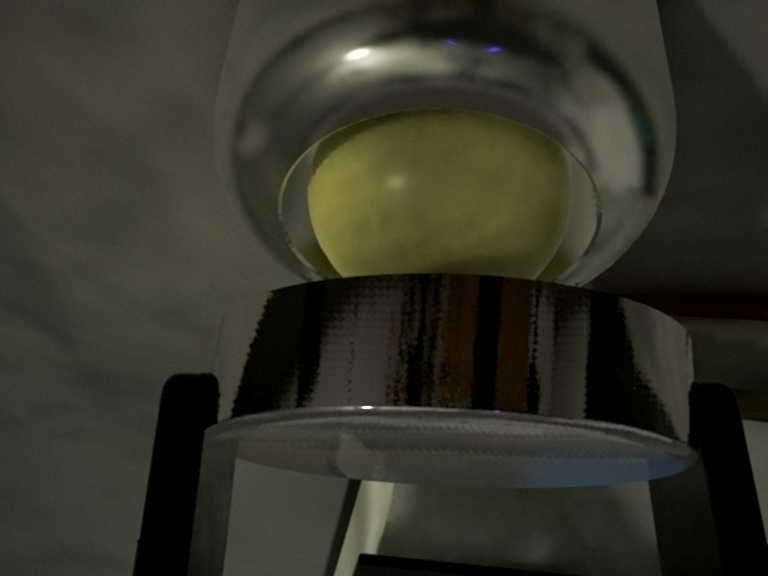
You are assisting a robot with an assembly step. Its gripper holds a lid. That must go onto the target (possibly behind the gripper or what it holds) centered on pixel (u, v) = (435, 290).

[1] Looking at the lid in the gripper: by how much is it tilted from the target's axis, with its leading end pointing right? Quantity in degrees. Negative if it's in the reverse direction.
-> 0
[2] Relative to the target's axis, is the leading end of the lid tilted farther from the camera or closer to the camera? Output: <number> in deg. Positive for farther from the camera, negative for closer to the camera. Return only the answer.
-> -15
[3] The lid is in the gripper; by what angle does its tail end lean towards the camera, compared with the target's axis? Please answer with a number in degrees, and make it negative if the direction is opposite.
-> -15
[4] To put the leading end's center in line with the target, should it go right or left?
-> Left
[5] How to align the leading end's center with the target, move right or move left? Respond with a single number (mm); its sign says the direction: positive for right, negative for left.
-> -2.1
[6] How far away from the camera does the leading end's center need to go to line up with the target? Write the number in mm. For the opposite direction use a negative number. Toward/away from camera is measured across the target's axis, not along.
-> +3.6
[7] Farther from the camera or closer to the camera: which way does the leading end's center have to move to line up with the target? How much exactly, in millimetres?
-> Farther, 3.6 mm
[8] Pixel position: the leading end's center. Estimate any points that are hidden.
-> (448, 351)
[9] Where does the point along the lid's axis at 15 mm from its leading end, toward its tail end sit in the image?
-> (445, 461)
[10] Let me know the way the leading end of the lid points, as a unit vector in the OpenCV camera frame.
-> [0.05, -0.95, 0.32]
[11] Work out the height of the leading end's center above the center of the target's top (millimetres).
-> 12.6 mm
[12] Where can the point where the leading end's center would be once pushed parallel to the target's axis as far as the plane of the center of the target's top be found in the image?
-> (450, 276)
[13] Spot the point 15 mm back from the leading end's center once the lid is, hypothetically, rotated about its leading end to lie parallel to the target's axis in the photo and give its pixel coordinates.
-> (446, 453)
